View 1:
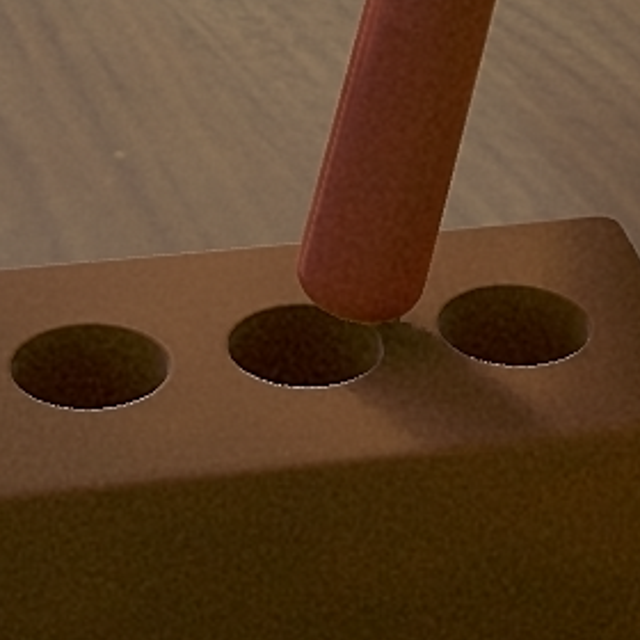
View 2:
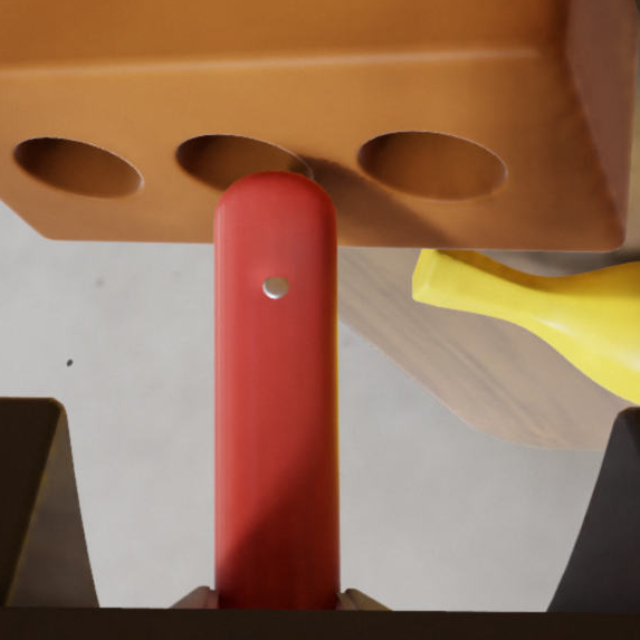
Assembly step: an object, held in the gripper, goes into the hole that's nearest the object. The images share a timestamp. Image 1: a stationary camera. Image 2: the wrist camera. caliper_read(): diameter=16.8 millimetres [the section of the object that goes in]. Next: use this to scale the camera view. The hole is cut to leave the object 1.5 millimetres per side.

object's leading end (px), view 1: [351, 307]
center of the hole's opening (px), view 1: [305, 345]
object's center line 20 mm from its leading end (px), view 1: [385, 177]
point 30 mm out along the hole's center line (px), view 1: [313, 141]
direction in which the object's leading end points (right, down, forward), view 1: [-0.24, 0.83, 0.50]
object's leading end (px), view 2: [275, 180]
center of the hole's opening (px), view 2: [243, 169]
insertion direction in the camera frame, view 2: [0.18, -0.87, 0.46]
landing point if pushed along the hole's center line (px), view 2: [279, 159]
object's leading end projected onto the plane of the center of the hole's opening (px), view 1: [350, 329]
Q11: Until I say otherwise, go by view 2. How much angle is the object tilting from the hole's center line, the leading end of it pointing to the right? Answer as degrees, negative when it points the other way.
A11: -10.0
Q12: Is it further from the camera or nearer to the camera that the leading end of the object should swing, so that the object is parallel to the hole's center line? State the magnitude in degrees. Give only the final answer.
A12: 1.3 degrees nearer
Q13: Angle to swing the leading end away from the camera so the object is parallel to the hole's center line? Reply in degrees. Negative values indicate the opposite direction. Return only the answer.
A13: -1.3
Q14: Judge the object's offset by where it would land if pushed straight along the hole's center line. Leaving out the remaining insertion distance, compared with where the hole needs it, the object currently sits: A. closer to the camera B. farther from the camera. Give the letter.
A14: A
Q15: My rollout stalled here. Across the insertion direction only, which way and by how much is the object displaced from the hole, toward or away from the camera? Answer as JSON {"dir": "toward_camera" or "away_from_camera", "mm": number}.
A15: {"dir": "toward_camera", "mm": 5.4}
